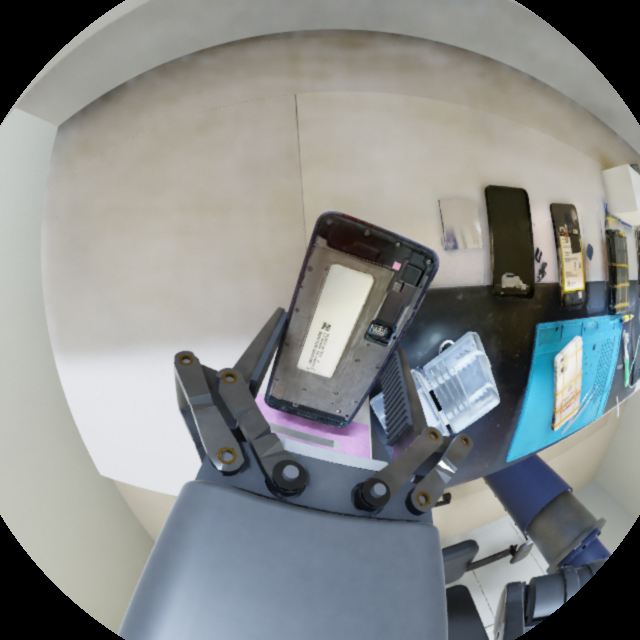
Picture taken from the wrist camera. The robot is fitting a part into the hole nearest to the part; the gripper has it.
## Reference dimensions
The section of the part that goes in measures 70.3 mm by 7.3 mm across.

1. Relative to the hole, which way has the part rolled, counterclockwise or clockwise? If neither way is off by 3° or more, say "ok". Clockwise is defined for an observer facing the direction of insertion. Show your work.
Across its leading end, its midline runs from (268, 403) to (341, 426)
Matched to the hole, that would run from (267, 404) to (341, 425)
So it's rolled about 1° clockwise
Answer: ok
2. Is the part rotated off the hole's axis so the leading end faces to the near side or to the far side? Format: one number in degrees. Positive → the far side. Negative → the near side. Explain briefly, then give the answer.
Leading end at (305, 415)
50 mm back along its center line: (325, 372)
If it were straight, that would be at (325, 371)
The difference has a component of 0.6 px to the near side
At about 0.9 px/mm, that's 0.6 / 0.9 = 0.7 mm
Its tail end leans asin(0.7 / 50) = 1° that way, so its leading end points to the far side
Answer: 1
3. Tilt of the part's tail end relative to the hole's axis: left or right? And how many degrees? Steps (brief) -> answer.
Leading end at (305, 415)
50 mm back along its center line: (325, 372)
If it were straight, that would be at (325, 371)
The difference has a component of 0.6 px left
At about 1.46 px/mm, that's 0.6 / 1.46 = 0.4 mm
Its tail end leans asin(0.4 / 50) = 0° that way
Answer: 0°
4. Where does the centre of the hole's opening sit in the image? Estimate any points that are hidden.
(295, 433)
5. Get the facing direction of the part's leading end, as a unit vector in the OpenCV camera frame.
[-0.31, 0.83, 0.47]
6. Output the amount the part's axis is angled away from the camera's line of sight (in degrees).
41°
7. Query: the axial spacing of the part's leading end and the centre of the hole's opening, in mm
25.4 mm
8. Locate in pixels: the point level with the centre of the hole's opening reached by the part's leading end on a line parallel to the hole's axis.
(297, 432)
